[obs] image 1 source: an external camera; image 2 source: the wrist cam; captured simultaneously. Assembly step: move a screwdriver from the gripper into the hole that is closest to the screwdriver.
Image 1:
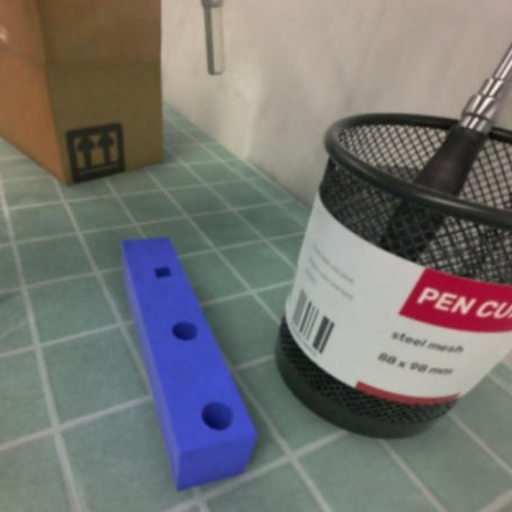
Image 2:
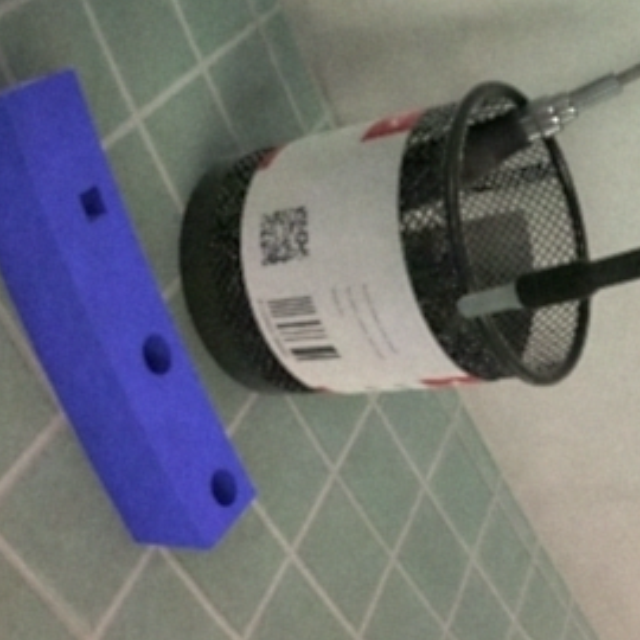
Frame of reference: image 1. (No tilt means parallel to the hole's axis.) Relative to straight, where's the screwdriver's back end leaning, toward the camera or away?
It's leaning away from the camera.
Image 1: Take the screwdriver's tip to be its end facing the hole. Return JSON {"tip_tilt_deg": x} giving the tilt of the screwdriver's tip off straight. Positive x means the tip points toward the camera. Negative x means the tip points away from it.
{"tip_tilt_deg": 6}
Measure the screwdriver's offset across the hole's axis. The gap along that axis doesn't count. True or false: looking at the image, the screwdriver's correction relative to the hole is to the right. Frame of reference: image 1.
False
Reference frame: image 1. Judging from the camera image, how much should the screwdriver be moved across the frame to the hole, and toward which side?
3.1 mm toward the left
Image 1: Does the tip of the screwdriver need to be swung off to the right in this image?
No.
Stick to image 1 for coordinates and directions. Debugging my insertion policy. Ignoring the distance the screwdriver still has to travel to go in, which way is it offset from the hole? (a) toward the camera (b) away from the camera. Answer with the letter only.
b
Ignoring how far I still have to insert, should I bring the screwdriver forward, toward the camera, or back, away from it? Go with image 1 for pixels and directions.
I should bring it forward.
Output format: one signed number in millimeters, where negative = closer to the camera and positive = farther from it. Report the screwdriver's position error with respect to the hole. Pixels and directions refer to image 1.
3.7
